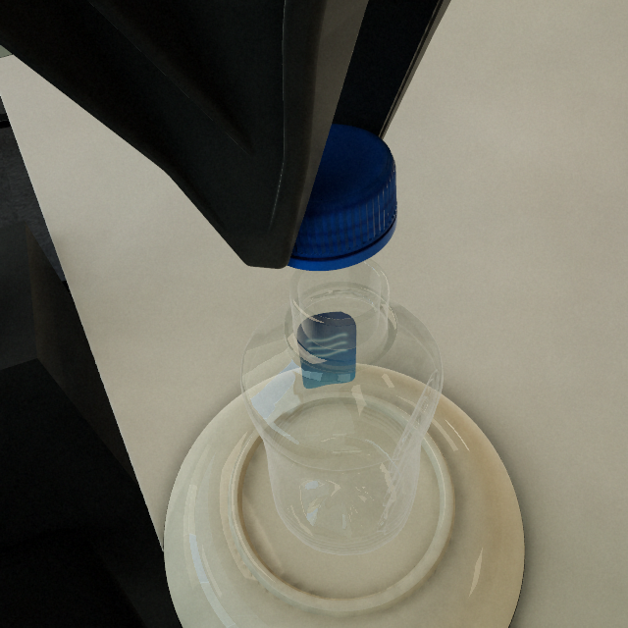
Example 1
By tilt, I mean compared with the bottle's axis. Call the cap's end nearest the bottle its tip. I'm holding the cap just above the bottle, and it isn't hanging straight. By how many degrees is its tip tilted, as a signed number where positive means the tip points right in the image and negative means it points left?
3.8°

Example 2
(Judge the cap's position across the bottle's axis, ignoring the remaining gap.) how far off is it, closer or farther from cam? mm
closer, 1.2 mm

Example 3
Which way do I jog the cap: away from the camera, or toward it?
away

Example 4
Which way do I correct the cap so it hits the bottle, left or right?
right

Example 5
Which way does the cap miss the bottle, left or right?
left

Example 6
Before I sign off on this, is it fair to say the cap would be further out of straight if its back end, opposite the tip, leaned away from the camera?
Yes

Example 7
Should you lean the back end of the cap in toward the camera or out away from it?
toward

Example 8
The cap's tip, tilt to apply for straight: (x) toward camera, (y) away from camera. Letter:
y
